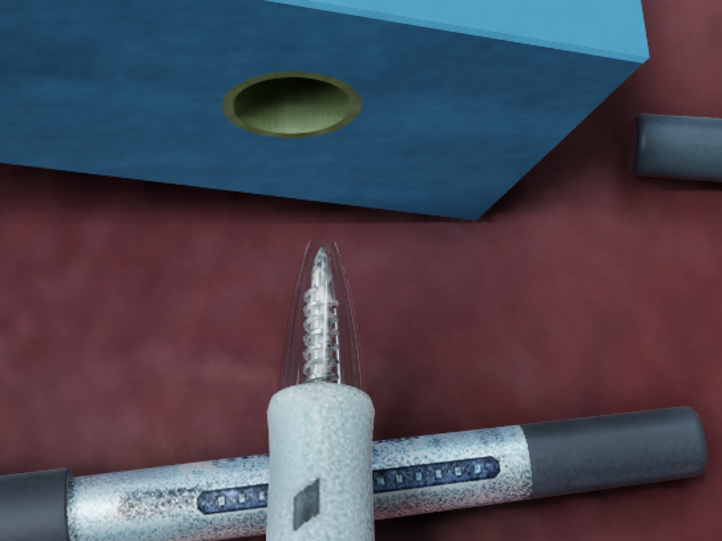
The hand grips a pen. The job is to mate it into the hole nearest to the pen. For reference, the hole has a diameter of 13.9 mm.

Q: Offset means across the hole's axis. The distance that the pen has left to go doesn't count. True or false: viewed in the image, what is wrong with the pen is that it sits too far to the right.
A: True
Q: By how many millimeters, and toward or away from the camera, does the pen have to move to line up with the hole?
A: 6 mm away from the camera.
